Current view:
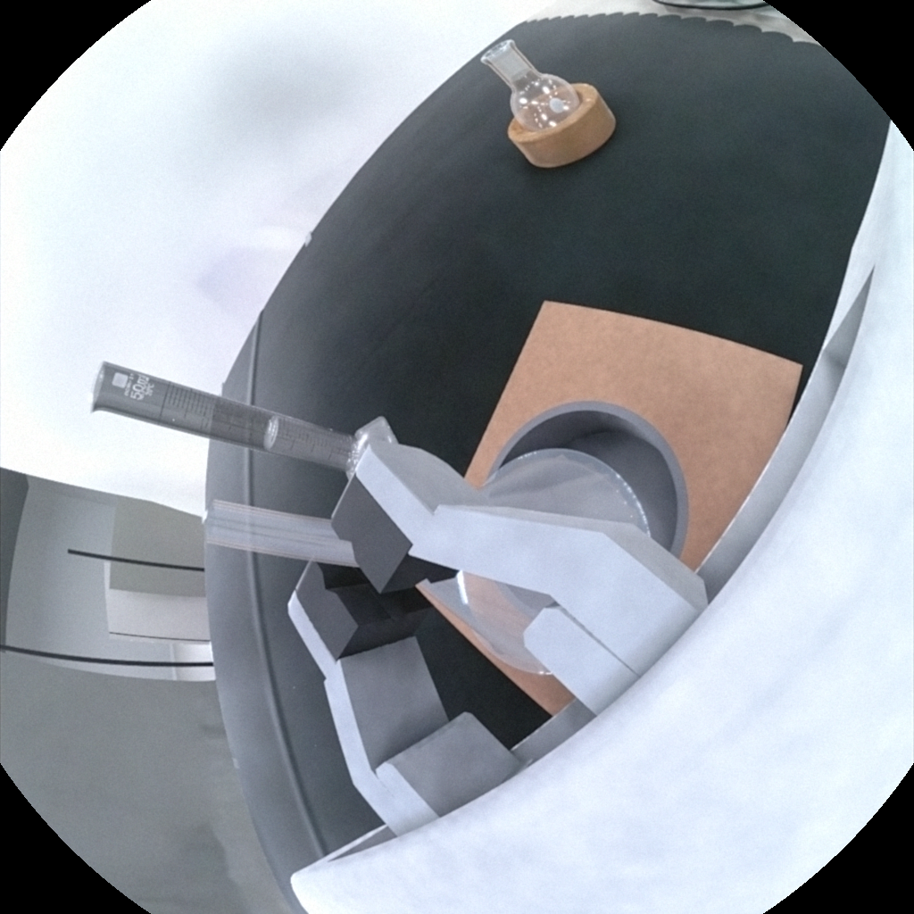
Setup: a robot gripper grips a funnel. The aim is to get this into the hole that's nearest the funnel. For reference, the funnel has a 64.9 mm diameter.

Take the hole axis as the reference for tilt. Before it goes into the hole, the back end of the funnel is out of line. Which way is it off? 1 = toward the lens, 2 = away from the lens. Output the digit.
2

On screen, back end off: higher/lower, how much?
Higher, 2°

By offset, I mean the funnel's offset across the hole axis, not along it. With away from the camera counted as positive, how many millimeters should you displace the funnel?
1.0 mm

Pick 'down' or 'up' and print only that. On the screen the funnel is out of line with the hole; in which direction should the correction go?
up
